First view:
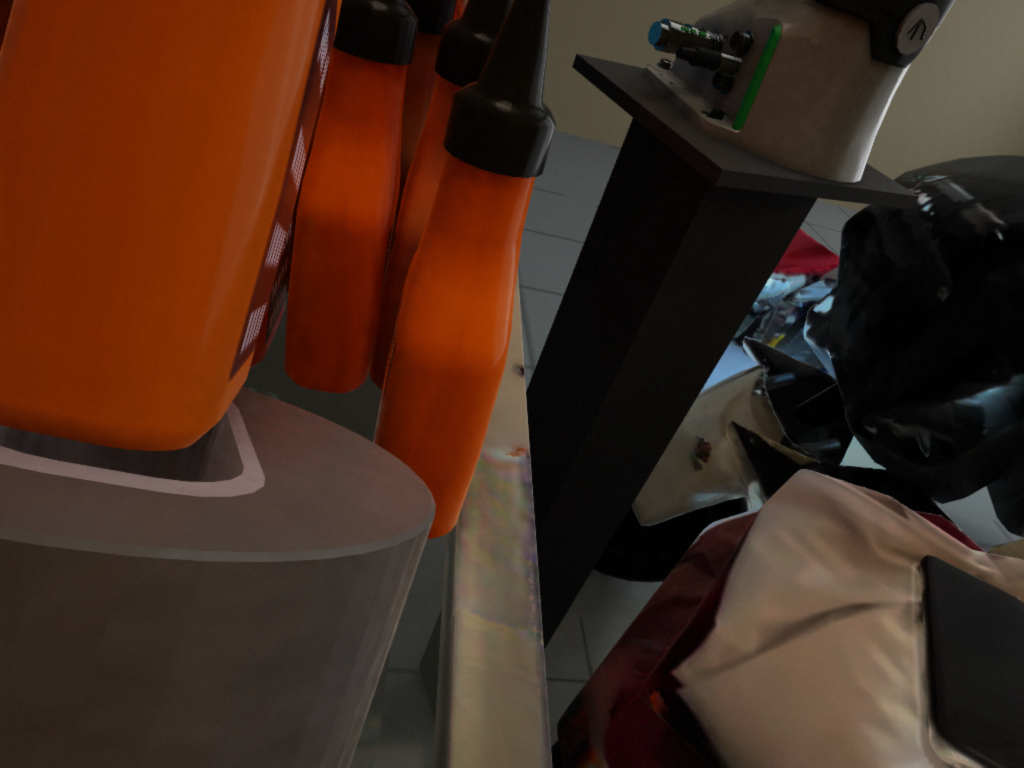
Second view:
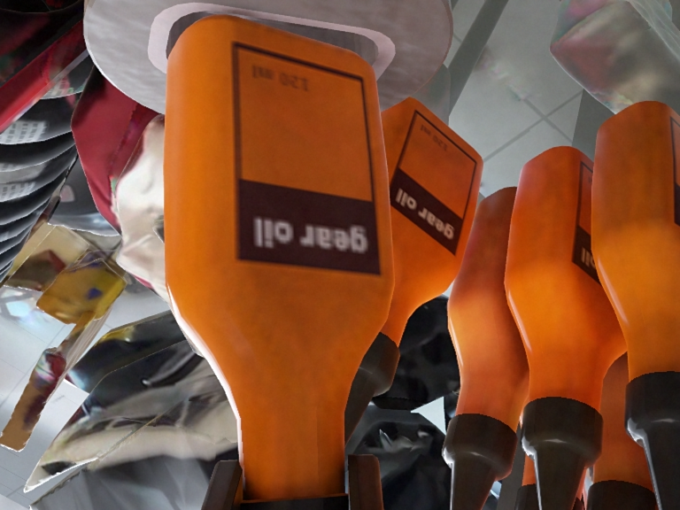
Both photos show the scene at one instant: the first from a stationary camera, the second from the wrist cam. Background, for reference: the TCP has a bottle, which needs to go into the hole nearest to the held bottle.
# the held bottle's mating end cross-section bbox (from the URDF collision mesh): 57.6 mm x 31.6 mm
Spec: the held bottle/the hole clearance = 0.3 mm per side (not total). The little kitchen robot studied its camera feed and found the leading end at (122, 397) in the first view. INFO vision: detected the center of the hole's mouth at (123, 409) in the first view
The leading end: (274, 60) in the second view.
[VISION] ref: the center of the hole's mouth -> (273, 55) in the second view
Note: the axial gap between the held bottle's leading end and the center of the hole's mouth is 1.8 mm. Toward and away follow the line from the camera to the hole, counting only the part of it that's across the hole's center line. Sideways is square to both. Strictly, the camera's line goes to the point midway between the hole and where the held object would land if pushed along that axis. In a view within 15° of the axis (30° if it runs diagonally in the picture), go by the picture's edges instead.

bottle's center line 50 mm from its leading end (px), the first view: (202, 71)
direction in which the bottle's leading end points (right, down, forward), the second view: [-0.07, -0.94, 0.32]
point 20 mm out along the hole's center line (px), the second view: (276, 120)
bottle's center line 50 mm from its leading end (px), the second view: (281, 226)
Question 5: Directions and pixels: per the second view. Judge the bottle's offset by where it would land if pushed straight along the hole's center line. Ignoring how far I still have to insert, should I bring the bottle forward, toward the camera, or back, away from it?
I should bring it back.
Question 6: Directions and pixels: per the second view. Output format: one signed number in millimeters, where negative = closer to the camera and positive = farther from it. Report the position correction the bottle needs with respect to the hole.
0.7
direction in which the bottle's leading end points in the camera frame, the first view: [-0.28, 0.96, 0.08]
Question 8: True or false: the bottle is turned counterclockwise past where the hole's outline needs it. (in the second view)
False
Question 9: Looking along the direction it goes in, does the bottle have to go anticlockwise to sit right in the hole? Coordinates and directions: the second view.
Yes
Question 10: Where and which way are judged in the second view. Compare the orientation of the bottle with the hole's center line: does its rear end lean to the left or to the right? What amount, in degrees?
0 deg
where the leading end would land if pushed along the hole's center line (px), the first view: (118, 408)
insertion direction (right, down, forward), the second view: [-0.06, -0.96, 0.27]
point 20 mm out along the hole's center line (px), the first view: (162, 285)
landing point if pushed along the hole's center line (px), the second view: (273, 54)
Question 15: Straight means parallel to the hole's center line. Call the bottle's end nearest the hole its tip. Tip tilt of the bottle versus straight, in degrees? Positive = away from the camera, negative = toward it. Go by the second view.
+3°
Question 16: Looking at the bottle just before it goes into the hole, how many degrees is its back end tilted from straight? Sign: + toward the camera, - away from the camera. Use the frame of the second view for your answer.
+3°
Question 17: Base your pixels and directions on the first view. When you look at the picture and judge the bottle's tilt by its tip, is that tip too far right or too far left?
The tip is too far right.
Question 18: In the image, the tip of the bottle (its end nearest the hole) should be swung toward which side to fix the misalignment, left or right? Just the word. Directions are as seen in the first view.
left
